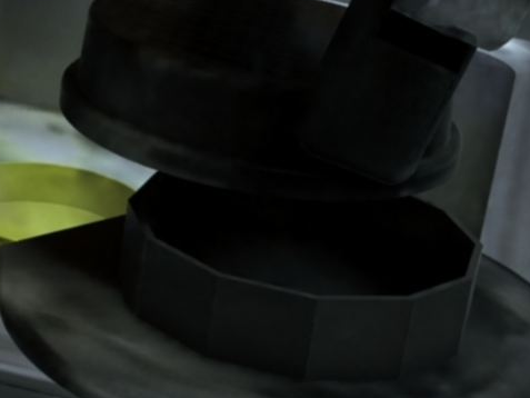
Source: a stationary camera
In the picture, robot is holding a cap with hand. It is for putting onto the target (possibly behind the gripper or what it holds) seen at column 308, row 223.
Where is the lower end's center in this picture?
[262, 127]
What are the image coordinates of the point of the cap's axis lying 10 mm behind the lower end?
[270, 75]
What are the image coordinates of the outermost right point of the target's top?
[484, 251]
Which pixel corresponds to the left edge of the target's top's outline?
[129, 194]
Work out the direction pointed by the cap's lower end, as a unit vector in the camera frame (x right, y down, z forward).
[-0.17, 0.93, 0.33]
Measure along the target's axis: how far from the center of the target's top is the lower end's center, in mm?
10.2 mm
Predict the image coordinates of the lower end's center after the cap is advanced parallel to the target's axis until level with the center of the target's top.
[254, 178]
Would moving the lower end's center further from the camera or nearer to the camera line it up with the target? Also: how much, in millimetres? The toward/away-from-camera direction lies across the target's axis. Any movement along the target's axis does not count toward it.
18.3 mm nearer
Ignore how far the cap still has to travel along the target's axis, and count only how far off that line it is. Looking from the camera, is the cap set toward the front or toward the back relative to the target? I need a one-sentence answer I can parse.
It is set toward the back.
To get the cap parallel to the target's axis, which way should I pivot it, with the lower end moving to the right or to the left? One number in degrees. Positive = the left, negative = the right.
0
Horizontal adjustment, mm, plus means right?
10.9 mm
